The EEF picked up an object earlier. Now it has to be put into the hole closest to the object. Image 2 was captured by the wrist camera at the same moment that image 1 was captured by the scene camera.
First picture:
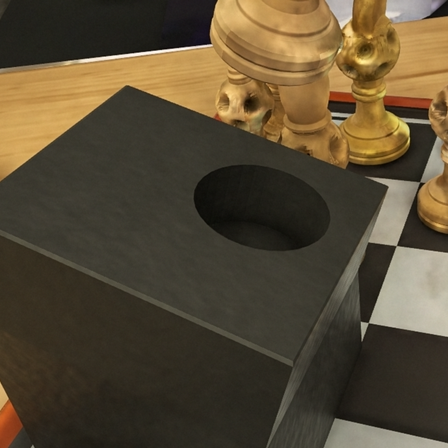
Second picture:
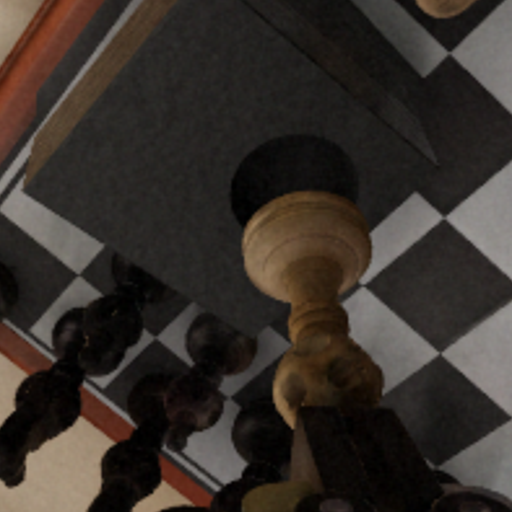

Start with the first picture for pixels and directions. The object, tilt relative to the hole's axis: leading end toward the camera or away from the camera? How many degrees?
away, 8°
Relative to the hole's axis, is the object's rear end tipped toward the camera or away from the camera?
toward
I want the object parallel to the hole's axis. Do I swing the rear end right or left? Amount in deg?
left, 3°
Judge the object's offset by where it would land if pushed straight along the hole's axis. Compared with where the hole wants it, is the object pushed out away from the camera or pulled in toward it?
Pushed out
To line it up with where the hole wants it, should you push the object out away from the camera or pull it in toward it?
Pull in
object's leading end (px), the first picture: (271, 47)
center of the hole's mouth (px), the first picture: (262, 205)
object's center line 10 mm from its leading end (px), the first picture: (283, 8)
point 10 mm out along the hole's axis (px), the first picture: (270, 171)
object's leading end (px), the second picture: (305, 237)
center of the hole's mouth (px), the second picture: (294, 193)
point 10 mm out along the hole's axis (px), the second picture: (298, 213)
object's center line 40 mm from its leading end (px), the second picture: (325, 374)
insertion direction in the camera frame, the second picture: [-0.06, -0.64, 0.77]
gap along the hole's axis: 36 mm
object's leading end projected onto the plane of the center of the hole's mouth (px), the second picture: (288, 159)
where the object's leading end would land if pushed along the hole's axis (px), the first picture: (242, 180)
